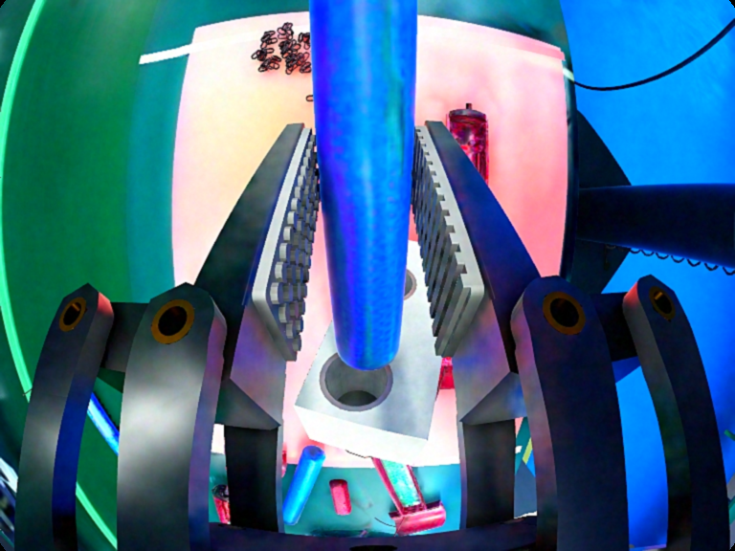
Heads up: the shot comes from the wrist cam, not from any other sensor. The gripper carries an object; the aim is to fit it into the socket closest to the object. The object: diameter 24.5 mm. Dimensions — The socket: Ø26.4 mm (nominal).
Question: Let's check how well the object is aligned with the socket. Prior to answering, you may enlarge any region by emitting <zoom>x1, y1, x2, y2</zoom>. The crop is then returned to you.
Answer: <zoom>190, 90, 580, 480</zoom>
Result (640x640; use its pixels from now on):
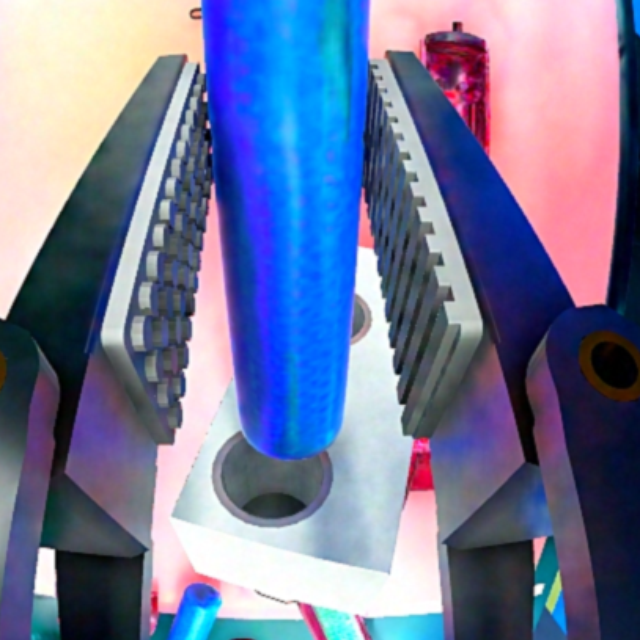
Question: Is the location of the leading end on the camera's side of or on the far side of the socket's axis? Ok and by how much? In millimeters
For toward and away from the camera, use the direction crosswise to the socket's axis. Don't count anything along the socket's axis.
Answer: far side, 5.9 mm
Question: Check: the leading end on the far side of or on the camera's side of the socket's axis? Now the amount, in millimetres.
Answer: far side, 5.9 mm
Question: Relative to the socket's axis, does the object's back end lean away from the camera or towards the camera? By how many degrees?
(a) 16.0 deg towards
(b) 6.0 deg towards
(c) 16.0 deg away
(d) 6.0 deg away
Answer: d
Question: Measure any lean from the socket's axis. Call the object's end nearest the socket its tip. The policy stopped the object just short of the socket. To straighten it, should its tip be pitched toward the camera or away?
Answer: Its tip should be pitched away from the camera.
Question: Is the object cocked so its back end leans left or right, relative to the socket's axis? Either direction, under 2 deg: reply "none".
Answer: none
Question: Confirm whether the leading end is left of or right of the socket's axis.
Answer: right
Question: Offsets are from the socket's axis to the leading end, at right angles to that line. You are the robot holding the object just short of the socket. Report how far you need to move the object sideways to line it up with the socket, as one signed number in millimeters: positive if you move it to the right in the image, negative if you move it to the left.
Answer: -5.0 mm
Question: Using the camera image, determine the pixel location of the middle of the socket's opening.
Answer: (272, 472)
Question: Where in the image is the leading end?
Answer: (291, 424)
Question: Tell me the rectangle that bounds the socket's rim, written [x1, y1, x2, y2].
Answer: [220, 429, 323, 519]
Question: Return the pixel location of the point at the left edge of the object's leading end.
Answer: (242, 424)
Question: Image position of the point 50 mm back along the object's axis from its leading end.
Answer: (289, 244)
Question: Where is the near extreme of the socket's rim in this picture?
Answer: (272, 519)
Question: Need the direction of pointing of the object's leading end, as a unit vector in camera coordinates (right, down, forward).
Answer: [0.01, 0.80, 0.61]
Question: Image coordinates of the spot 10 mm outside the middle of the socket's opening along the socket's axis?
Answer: (271, 453)
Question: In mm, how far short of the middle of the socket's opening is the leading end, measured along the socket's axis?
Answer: 13.8 mm
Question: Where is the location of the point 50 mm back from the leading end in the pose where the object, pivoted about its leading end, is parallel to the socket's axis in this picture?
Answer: (294, 261)
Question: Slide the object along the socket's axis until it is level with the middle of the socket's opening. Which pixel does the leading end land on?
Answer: (291, 452)
